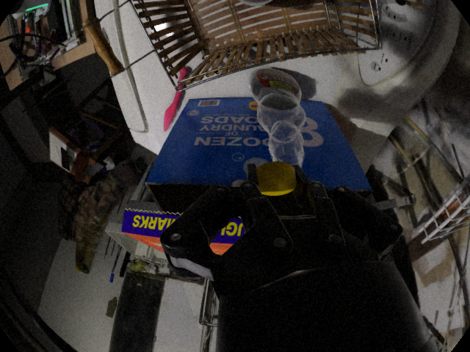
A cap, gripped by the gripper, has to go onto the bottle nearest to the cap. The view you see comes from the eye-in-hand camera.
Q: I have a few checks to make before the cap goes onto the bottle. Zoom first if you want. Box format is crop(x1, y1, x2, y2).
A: crop(230, 100, 340, 210)
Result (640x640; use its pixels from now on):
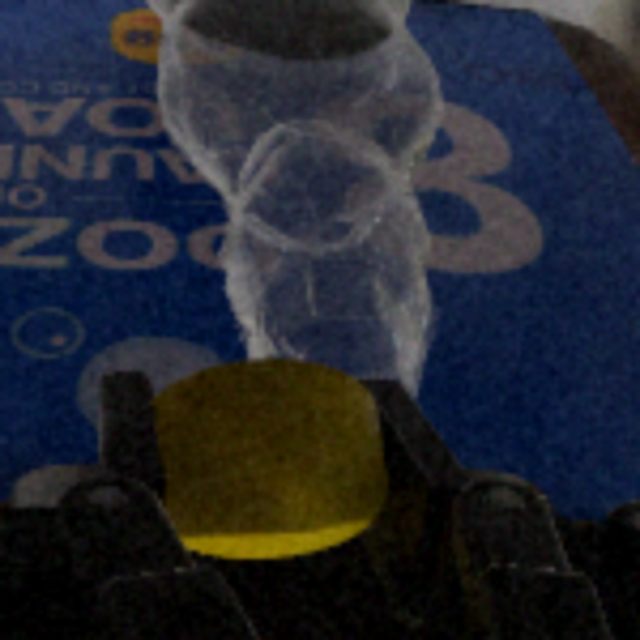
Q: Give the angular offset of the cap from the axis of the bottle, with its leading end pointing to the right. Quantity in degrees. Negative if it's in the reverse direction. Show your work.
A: Leading end at x=259, y=420
10 mm back along its center line: x=265, y=480
If it were straight, that would be at x=263, y=471
The difference has a component of 0.7 px to the right
At about 6.96 px/mm, that's 0.7 / 6.96 = 0.1 mm
Its tail end leans asin(0.1 / 10) = 1° that way, so its leading end points to the left
Answer: -1
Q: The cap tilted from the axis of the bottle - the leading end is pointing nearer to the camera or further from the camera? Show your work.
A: Leading end at x=259, y=420
10 mm back along its center line: x=265, y=480
If it were straight, that would be at x=263, y=471
The difference has a component of 11.0 px further from the camera
At about 4.59 px/mm, that's 11.0 / 4.59 = 2.4 mm
Its tail end leans asin(2.4 / 10) = 14° that way, so its leading end points nearer to the camera
Answer: nearer
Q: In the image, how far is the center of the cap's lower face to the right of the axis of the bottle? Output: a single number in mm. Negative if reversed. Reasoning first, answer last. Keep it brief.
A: Leading end at x=259, y=420, bottle at x=339, y=378
Gap along the axis ≈ 19.3 mm
Pushed straight on, it lands at x=251, y=333
Its miss has a component of 81.1 px to the left
Scale that way ≈ 6.07 px/mm
Offset = 81.1 / 6.07 = 13.4 mm
Answer: -13.4
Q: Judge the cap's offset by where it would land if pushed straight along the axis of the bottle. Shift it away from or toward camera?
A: Away
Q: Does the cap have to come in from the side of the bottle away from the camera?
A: No
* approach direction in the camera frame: [0.08, -0.74, 0.67]
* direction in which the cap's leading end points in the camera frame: [0.01, -0.87, 0.49]
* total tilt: 14°
